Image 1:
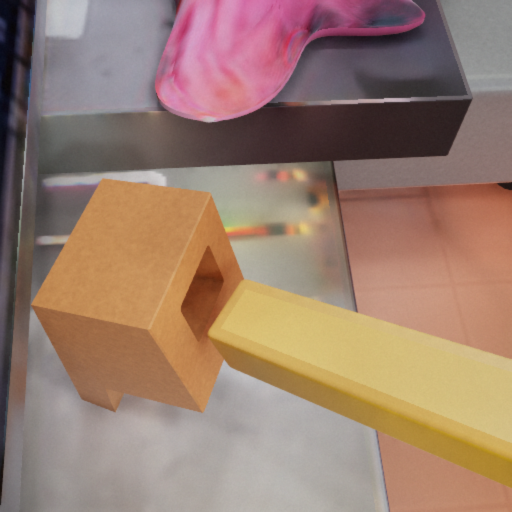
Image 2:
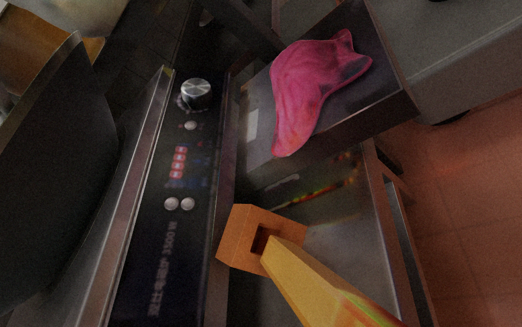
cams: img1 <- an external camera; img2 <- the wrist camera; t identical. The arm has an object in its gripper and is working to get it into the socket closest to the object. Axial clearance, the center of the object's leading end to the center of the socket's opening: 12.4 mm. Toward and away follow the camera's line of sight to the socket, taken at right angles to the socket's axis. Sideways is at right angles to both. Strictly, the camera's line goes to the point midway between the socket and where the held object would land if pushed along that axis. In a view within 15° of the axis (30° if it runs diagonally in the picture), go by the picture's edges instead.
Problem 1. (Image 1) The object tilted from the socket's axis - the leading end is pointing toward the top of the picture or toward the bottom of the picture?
Up
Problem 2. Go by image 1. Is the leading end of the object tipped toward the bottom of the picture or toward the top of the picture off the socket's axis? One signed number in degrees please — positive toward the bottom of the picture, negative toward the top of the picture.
-7
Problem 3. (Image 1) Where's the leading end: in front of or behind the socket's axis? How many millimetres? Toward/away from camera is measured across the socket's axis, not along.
Behind, 2.3 mm
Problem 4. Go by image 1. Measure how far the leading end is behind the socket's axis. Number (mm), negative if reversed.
2.3
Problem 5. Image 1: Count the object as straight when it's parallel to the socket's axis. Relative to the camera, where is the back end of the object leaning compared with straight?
Toward the camera
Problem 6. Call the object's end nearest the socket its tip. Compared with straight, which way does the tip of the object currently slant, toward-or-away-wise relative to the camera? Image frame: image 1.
Away from the camera
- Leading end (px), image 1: [233, 322]
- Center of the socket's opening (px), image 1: [203, 294]
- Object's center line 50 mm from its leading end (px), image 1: [361, 369]
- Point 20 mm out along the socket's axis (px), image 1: [256, 303]
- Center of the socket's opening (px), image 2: [265, 241]
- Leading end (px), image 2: [276, 251]
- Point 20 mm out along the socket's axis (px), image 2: [277, 244]
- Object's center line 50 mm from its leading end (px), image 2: [299, 275]
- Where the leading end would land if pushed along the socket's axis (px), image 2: [269, 249]
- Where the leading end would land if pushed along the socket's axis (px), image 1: [201, 316]
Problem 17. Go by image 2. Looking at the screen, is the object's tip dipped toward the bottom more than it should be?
No
